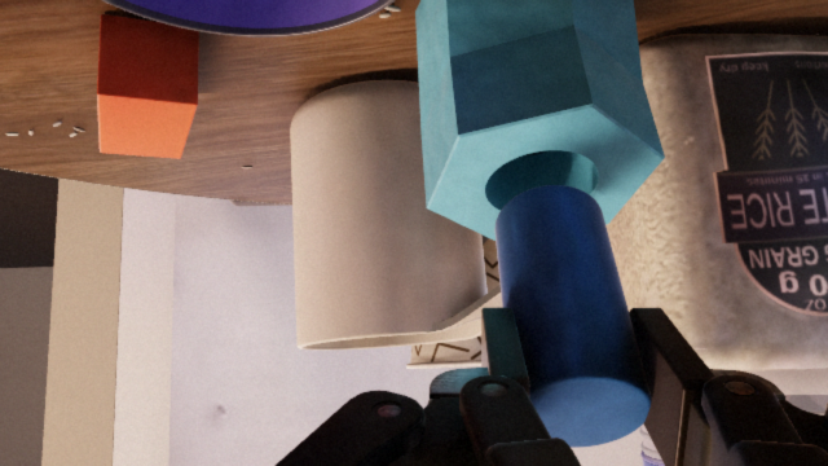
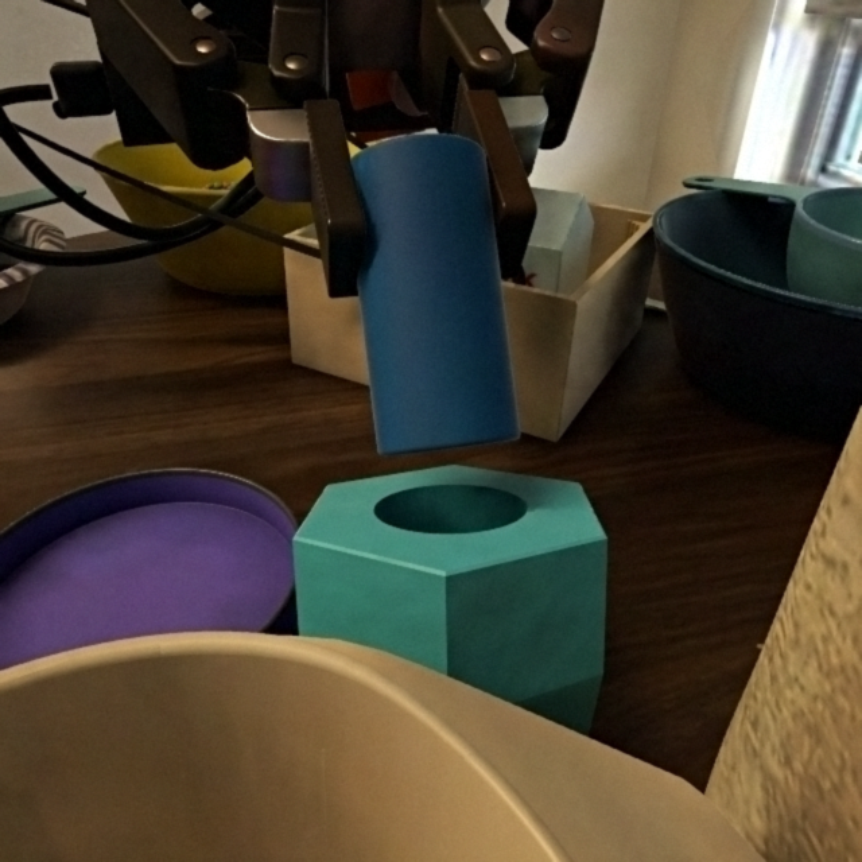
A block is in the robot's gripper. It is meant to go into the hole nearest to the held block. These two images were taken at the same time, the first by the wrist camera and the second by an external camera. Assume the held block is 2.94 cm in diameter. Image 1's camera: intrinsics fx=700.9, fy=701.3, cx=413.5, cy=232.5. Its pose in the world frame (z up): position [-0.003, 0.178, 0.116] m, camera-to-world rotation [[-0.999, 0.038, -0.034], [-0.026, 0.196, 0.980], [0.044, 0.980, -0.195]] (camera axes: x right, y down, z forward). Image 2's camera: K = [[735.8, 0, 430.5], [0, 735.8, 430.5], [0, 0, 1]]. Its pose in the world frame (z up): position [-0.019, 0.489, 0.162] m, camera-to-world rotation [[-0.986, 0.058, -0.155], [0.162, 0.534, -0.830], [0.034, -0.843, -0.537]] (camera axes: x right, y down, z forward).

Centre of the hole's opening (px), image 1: [541, 185]
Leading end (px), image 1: [548, 223]
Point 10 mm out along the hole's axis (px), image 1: [546, 215]
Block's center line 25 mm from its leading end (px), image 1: [560, 293]
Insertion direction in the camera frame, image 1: [-0.05, -0.85, 0.52]
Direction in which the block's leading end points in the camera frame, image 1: [0.01, -0.70, 0.71]
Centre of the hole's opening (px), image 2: [450, 506]
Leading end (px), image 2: [449, 447]
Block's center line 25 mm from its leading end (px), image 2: [434, 327]
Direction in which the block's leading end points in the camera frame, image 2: [0.12, 0.99, -0.01]
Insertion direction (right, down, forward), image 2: [0.02, 0.98, 0.22]
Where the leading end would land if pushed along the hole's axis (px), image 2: [450, 507]
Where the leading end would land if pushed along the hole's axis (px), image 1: [541, 185]

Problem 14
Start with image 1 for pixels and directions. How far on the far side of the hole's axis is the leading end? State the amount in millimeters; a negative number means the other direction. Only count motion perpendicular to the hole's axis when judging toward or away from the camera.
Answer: 0.2

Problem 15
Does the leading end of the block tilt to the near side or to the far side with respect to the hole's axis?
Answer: Far side

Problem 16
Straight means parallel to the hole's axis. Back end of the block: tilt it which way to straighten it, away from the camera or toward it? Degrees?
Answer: Away from the camera, 14°
